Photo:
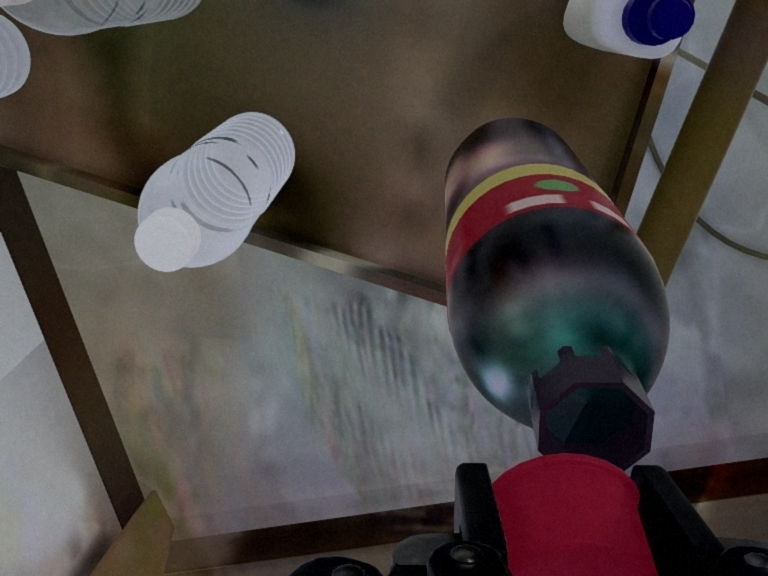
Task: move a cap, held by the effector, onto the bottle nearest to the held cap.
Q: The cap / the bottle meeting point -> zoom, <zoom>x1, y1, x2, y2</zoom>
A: <zoom>320, 196, 700, 576</zoom>
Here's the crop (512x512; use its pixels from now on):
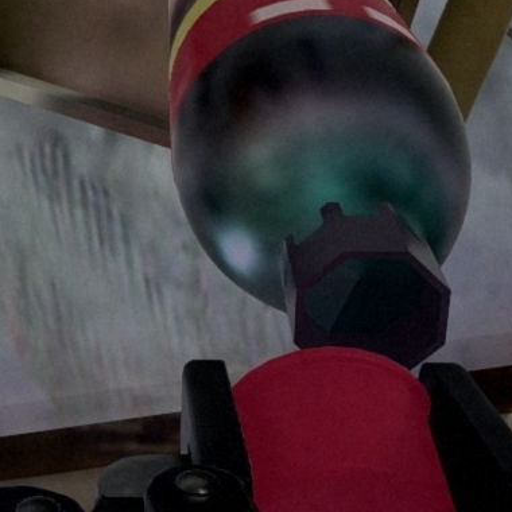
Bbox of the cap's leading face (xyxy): [214, 344, 433, 498]
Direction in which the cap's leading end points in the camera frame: [0.04, -0.51, 0.86]

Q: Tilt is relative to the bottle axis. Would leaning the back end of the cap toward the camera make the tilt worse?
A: No

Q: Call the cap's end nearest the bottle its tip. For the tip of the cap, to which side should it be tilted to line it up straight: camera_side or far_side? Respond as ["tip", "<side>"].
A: ["tip", "far_side"]
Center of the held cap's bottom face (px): (322, 425)

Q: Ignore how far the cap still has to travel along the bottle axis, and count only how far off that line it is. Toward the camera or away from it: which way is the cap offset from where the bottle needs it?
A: Away

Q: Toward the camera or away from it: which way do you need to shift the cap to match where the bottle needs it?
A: Toward
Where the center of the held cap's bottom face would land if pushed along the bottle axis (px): (310, 372)
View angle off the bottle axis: 34°

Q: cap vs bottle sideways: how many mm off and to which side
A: 11.8 mm, left

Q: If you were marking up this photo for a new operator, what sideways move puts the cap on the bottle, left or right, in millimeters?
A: Right, 11.8 mm
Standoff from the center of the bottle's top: 13.7 mm
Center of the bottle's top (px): (370, 317)
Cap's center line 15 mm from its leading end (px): (339, 506)
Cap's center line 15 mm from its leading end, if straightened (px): (339, 494)
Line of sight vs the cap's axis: 48°
